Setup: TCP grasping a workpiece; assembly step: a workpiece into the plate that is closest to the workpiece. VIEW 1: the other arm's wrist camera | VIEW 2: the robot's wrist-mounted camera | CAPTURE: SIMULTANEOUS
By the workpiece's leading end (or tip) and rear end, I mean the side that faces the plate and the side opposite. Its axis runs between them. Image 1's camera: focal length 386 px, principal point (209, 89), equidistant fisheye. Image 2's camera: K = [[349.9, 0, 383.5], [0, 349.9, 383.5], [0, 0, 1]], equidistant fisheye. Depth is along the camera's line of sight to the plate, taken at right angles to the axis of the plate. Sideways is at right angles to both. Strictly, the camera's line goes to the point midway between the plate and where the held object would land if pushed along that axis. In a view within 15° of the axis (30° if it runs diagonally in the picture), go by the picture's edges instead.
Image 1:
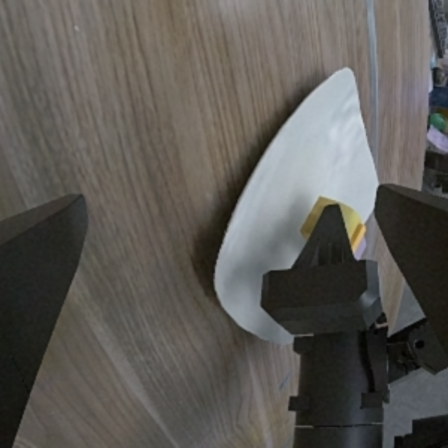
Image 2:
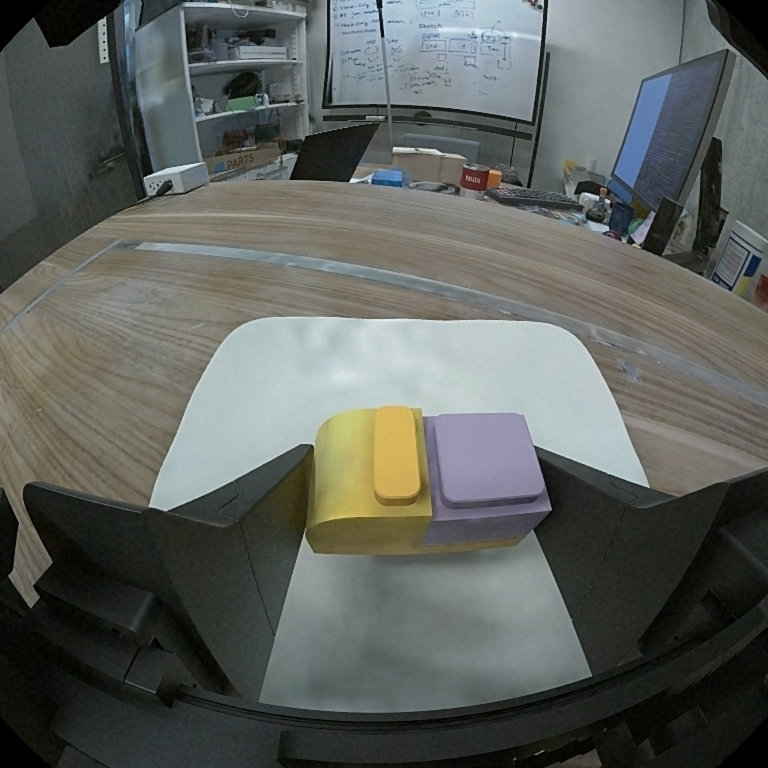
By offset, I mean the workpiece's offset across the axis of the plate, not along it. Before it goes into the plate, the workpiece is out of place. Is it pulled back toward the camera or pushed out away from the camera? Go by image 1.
Pulled back
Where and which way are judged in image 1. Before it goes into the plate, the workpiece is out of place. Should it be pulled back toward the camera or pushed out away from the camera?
Pushed out
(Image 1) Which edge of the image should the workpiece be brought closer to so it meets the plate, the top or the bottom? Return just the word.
top
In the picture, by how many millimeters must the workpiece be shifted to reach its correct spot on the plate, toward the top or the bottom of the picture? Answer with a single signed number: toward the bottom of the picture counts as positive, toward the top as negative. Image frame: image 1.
-8 mm
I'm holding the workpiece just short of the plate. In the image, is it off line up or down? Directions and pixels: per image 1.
down
